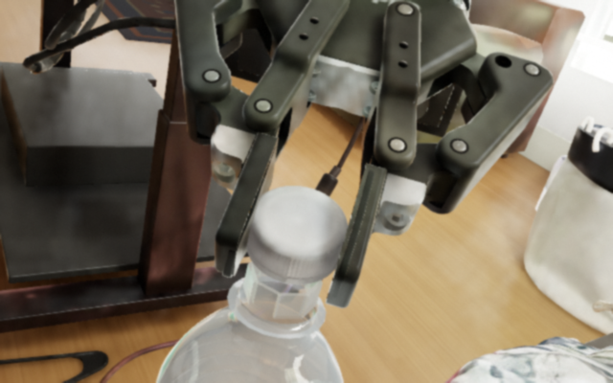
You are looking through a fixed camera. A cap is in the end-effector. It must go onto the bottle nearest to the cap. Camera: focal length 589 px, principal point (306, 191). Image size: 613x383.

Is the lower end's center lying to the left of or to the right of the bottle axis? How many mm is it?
Right, 0.3 mm
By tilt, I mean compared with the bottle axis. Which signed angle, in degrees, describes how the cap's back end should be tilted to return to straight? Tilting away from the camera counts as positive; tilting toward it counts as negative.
+19°
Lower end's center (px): (293, 245)
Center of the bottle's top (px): (285, 273)
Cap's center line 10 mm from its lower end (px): (298, 223)
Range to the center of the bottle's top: 18.1 cm
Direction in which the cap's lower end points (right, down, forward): [-0.16, 0.70, 0.69]
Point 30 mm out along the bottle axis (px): (308, 186)
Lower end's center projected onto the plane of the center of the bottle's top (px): (286, 273)
